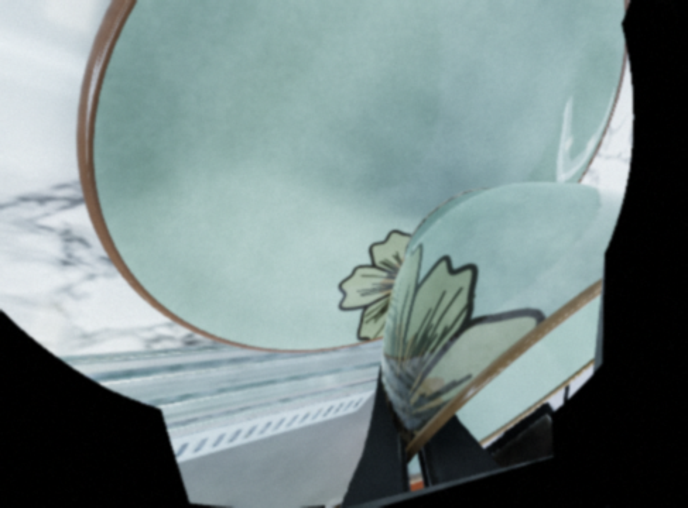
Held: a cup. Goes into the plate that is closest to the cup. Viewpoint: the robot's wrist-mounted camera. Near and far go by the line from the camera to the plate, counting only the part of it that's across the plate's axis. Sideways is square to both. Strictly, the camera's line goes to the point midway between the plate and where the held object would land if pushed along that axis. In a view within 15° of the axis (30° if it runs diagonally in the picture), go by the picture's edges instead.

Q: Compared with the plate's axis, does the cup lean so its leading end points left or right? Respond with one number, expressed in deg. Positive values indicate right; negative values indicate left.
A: -1
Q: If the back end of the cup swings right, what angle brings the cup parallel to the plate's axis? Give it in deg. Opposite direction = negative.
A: -1
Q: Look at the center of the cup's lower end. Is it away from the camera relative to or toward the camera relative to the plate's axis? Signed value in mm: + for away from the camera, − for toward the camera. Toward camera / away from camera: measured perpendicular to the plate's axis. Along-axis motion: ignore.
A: 11.6
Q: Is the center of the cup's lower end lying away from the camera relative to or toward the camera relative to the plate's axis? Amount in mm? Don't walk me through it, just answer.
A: 11.6 mm away
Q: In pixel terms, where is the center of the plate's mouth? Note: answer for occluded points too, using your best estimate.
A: (434, 202)
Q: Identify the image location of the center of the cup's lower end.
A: (457, 237)
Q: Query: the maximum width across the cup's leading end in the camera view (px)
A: 123
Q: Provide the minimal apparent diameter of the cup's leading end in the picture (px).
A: 66
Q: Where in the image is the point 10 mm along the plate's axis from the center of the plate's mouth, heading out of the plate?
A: (446, 217)
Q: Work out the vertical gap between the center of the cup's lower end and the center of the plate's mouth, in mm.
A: 12.9
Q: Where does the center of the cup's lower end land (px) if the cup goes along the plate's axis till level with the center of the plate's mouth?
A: (441, 217)
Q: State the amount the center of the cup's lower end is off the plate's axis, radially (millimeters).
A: 11.7
